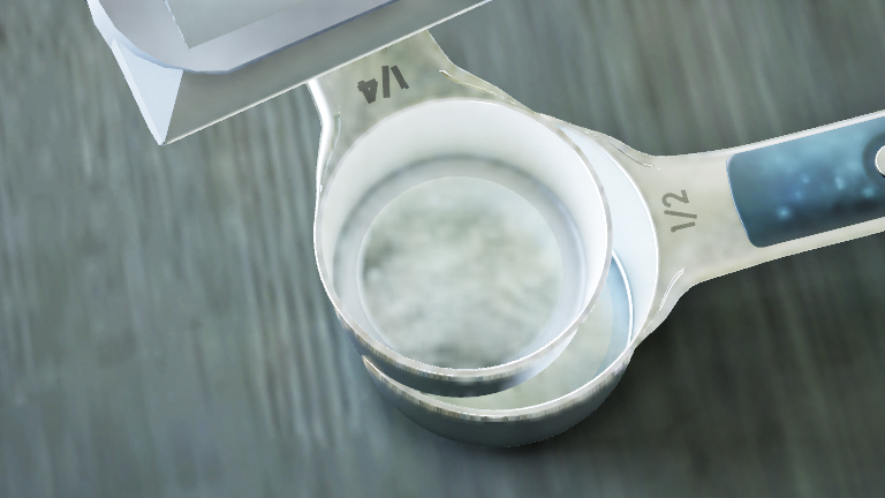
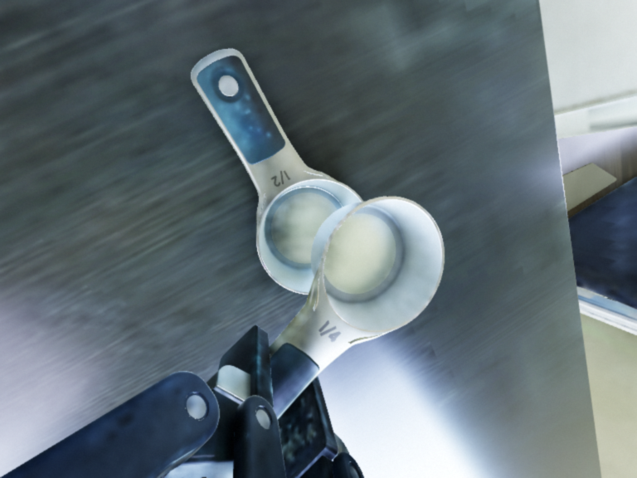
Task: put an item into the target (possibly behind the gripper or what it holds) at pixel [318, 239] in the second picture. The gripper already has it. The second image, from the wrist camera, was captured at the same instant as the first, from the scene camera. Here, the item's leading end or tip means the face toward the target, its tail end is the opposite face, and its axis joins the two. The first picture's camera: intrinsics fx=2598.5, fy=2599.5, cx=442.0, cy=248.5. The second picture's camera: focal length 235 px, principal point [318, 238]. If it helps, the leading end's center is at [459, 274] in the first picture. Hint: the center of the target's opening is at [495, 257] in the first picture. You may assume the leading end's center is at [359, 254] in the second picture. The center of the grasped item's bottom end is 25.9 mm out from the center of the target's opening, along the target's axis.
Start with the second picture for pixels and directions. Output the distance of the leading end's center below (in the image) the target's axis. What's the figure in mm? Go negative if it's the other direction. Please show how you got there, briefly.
Leading end at [359, 254], target at [318, 239]
Gap along the axis ≈ 25.9 mm
Pushed straight in, it lands at [343, 242]
Its miss has a component of 4.6 px toward the bottom of the picture
Scale that way ≈ 1.58 px/mm
Offset = 4.6 / 1.58 = 2.9 mm
Final answer: 2.9
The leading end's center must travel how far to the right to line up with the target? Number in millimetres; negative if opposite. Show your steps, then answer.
Leading end at [359, 254], target at [318, 239]
Gap along the axis ≈ 25.9 mm
Pushed straight in, it lands at [343, 242]
Its miss has a component of 25.0 px to the right
Scale that way ≈ 1.56 px/mm
Offset = 25.0 / 1.56 = 16.0 mm
Final answer: -16.0
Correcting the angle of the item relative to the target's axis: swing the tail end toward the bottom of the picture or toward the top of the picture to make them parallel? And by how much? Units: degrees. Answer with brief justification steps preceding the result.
Leading end at [359, 254]
20 mm back along its center line: [380, 264]
If it were straight, that would be at [377, 267]
The difference has a component of 2.9 px toward the top of the picture
At about 2.16 px/mm, that's 2.9 / 2.16 = 1.3 mm
Its tail end leans asin(1.3 / 20) = 4° that way, so its leading end points toward the bottom of the picture
Final answer: 4° down
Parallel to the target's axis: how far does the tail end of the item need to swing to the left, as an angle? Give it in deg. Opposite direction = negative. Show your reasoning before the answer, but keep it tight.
Leading end at [359, 254]
20 mm back along its center line: [380, 264]
If it were straight, that would be at [377, 267]
The difference has a component of 2.3 px to the right
At about 2.09 px/mm, that's 2.3 / 2.09 = 1.1 mm
Its tail end leans asin(1.1 / 20) = 3° that way, so its leading end points to the left
Final answer: 3
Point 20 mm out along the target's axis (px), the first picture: [494, 220]
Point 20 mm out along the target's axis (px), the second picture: [327, 248]
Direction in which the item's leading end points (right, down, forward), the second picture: [-0.29, -0.16, 0.95]
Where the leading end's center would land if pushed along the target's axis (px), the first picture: [462, 320]
